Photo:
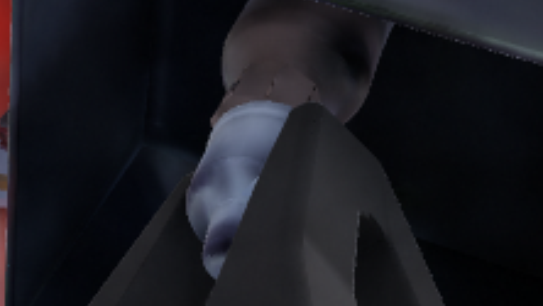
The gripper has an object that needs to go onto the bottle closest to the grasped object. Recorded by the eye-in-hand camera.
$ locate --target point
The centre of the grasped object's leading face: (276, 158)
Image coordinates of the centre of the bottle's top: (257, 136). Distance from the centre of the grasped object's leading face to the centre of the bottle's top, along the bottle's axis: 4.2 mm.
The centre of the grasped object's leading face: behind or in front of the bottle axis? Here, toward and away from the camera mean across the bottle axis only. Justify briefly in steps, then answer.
Leading end at (276, 158), bottle at (257, 136)
Gap along the axis ≈ 4.2 mm
Pushed straight on, it lands at (286, 139)
Its miss has a component of 12.0 px toward the viewer
Scale that way ≈ 6.0 px/mm
Offset = 12.0 / 6.0 = 2.0 mm
Answer: In front
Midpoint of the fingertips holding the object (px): (279, 168)
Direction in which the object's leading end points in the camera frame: [0.35, -0.41, 0.84]
